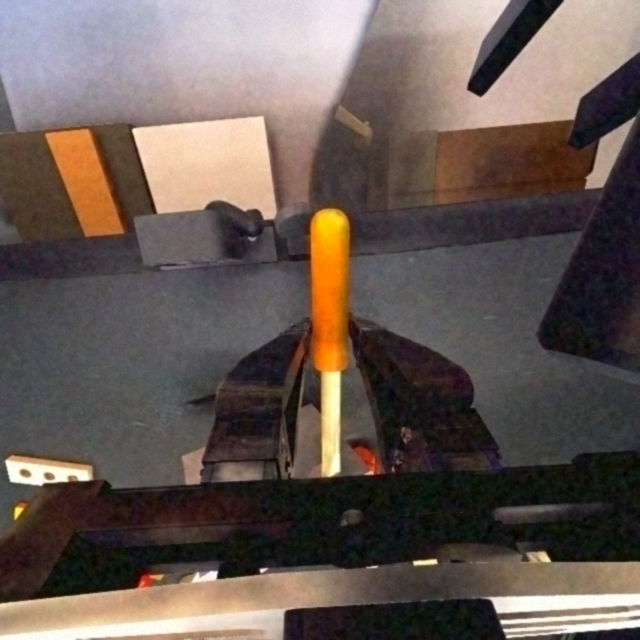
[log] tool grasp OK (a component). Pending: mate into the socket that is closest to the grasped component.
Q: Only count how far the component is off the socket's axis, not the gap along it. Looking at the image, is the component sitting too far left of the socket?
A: No

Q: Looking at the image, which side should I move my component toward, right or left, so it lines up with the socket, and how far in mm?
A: Left, 5.3 mm

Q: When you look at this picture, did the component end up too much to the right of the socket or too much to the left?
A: right

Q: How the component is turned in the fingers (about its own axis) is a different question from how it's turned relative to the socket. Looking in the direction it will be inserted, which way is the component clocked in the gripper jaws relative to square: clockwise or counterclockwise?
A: Counterclockwise

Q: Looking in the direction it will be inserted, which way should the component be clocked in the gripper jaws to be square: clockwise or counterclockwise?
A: Clockwise

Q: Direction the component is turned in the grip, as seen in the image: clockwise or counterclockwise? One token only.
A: counterclockwise

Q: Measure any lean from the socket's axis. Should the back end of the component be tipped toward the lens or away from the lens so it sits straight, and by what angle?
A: Toward the lens, 7°

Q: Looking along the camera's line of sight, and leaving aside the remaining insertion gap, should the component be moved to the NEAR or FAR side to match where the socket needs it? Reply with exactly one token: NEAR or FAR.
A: FAR

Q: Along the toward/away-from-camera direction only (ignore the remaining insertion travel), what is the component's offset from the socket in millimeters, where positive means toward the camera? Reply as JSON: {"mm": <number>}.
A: {"mm": 3.0}

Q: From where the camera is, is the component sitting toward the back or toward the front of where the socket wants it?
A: front
